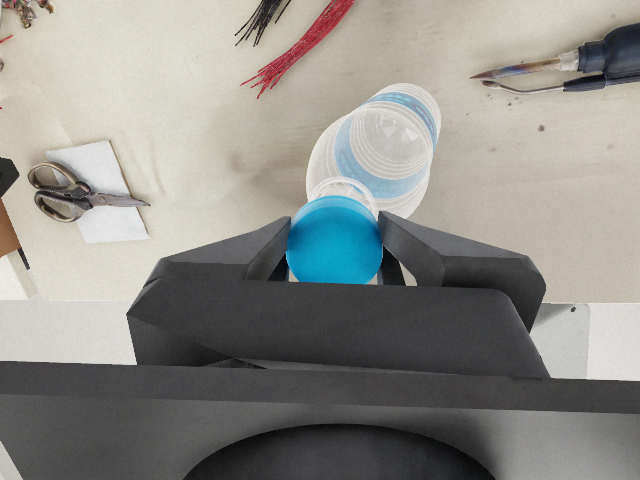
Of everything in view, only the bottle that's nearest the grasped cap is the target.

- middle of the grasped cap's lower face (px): (334, 238)
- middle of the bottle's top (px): (334, 222)
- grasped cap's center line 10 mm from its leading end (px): (334, 249)
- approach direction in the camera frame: [0.29, -0.42, 0.86]
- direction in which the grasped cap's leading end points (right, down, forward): [0.03, -0.37, 0.93]
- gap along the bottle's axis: 22 mm
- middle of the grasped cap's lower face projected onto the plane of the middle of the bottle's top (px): (348, 215)
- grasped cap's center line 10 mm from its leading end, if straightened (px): (326, 250)
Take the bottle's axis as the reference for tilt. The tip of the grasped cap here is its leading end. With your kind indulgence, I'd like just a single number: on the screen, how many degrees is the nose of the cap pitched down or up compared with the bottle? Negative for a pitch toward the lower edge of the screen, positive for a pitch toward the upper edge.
-4°
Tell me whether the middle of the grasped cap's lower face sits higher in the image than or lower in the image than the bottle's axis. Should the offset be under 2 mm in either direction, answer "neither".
higher
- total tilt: 15°
